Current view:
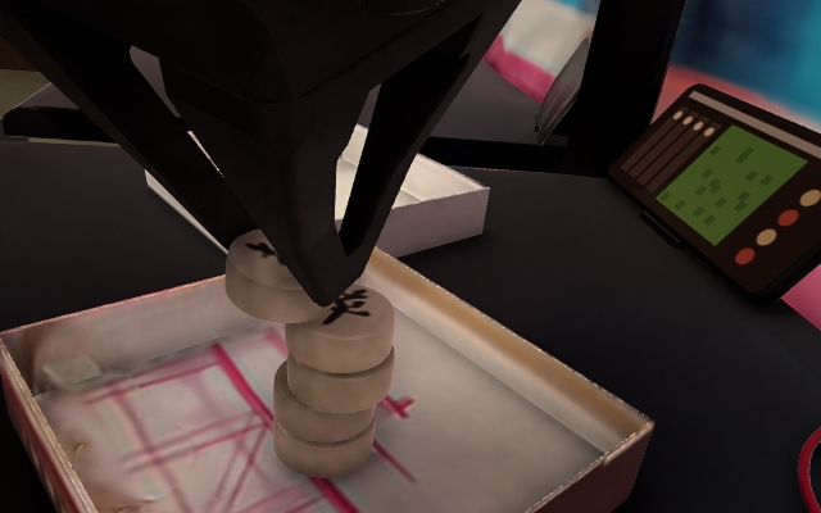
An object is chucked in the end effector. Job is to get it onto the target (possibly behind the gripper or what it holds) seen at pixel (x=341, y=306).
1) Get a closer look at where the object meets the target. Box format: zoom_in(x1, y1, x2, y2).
zoom_in(10, 73, 450, 513)
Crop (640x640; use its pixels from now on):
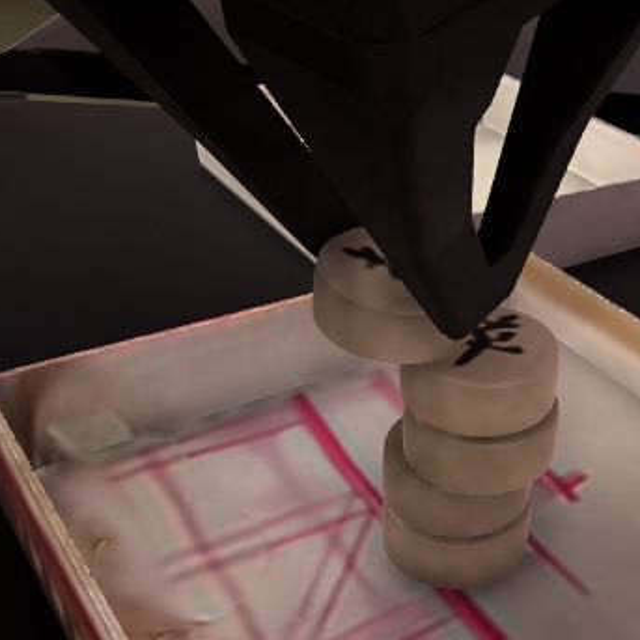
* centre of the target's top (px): [482, 340]
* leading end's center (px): [394, 317]
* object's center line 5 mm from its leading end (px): [397, 292]
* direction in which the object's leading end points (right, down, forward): [-0.21, 0.84, 0.49]
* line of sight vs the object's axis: 55 deg
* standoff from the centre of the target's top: 2 mm
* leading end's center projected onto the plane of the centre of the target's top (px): [393, 329]

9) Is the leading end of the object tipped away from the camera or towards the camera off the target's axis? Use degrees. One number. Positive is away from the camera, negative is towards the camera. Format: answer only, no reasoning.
5

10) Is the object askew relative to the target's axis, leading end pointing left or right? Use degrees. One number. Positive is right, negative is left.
-5

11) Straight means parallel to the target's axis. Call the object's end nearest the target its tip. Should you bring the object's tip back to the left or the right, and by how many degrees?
The right, 5°

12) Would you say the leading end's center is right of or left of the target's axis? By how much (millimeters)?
left, 15 mm

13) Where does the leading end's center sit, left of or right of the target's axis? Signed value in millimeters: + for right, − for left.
-15
